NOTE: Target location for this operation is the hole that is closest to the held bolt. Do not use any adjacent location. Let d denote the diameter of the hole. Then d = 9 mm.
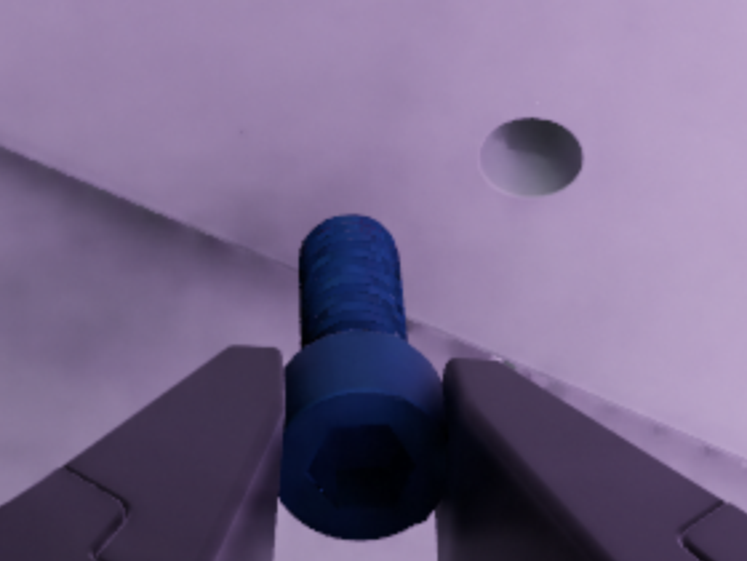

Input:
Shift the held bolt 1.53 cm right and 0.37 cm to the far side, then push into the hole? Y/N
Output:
No. Swing the held bolt's back end 5.4° left and 10.9° to the far side, pivoting on its leading end. Then make that move, and slide it straight in.
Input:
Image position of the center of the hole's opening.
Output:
[530, 159]
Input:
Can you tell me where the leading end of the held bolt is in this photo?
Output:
[348, 258]
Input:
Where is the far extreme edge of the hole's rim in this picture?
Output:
[528, 198]
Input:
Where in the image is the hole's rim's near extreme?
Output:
[532, 119]
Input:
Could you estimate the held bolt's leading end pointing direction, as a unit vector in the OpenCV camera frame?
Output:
[-0.04, -0.38, 0.92]
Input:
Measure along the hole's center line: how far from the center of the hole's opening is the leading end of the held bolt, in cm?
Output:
1.78 cm
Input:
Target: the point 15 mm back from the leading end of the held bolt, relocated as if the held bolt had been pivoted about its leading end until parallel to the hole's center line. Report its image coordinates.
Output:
[338, 392]
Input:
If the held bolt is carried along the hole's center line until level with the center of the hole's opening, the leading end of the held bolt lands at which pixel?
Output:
[359, 121]
